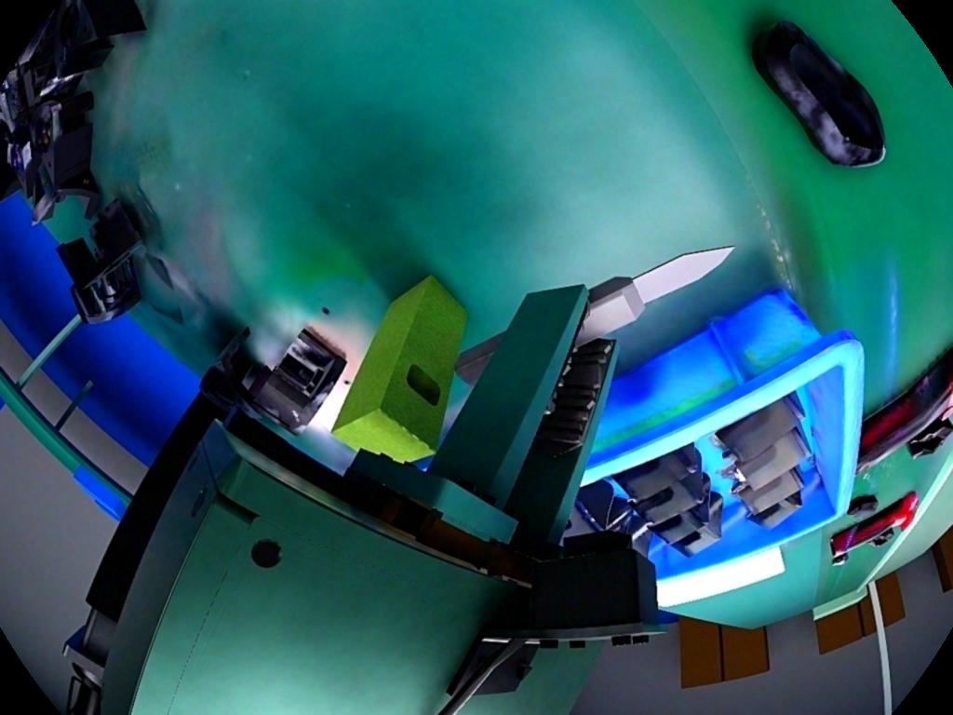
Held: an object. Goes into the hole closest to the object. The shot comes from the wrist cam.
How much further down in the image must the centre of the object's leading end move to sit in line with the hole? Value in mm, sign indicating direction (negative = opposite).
-4
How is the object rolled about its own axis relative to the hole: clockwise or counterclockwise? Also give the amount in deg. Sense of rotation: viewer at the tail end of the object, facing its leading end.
Counterclockwise, 10.5°
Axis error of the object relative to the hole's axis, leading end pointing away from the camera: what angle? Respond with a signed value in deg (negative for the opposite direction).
-3.4
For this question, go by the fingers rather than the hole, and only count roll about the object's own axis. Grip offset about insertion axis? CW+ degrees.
-7.1°
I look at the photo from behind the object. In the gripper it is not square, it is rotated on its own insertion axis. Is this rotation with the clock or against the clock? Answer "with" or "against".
against
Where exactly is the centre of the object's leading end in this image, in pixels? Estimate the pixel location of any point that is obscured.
(464, 374)
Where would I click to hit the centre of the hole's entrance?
(424, 385)
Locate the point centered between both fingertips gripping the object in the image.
(574, 322)
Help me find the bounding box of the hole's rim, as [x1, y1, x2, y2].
[404, 361, 441, 409]
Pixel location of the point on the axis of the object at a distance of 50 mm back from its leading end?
(574, 323)
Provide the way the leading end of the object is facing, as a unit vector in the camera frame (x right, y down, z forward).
[-0.81, 0.39, 0.44]
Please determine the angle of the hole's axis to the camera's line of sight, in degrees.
51.7°
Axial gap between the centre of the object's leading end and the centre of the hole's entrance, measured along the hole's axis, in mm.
22 mm
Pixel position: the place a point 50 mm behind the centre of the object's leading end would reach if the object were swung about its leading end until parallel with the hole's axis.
(572, 322)
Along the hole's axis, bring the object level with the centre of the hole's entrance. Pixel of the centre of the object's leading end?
(427, 392)
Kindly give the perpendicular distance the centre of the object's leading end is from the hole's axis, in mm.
4 mm
